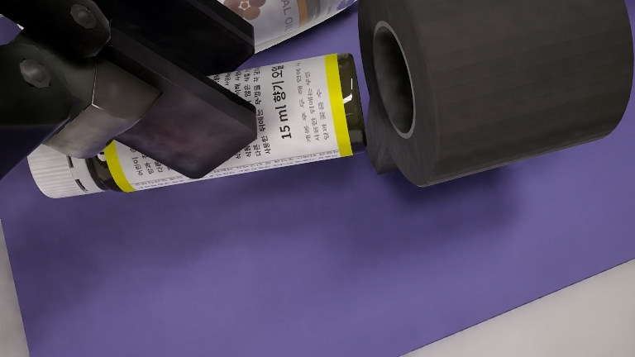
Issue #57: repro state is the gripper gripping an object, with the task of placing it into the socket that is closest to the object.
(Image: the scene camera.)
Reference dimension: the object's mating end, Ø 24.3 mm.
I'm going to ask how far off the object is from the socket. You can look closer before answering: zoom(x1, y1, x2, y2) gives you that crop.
zoom(220, 0, 450, 230)
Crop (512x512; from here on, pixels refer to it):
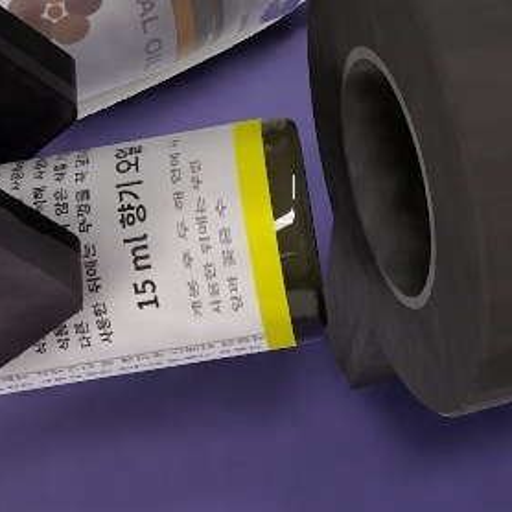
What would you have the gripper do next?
Tilt the object's rear end 4° down in the image and 14° towards the camera, pivoting on its leading end. Shift the object 3.0 mm up in the image and 2.1 mm towards the camera. Then push it straight in.
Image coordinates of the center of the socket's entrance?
(385, 179)
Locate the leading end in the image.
(313, 226)
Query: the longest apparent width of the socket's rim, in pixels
245 px
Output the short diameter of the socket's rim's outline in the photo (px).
69 px
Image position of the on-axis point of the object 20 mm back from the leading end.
(125, 257)
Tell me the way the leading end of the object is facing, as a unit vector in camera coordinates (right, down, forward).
[0.98, -0.15, -0.08]
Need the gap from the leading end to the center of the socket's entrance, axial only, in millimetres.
8.1 mm
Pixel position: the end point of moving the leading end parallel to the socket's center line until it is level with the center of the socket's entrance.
(386, 208)
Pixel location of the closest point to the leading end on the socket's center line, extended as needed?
(311, 197)
